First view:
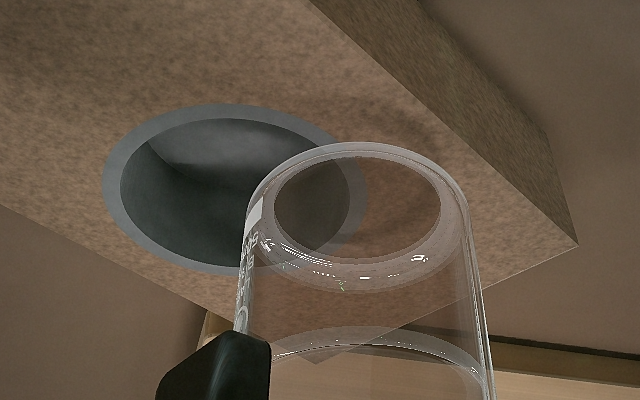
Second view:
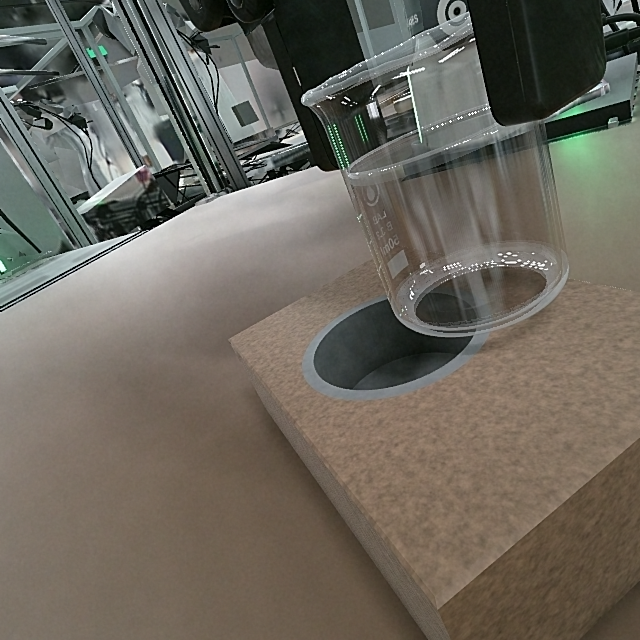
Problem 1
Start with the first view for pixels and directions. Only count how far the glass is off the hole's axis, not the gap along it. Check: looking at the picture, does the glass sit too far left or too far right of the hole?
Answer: Too far right

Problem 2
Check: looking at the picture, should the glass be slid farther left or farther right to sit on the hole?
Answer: Farther left

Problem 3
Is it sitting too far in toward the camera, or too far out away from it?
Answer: Too far in toward the camera

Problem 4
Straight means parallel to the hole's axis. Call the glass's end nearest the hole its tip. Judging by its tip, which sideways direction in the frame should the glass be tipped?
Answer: Left

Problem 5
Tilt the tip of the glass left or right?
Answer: Left

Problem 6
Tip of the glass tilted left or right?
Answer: Right
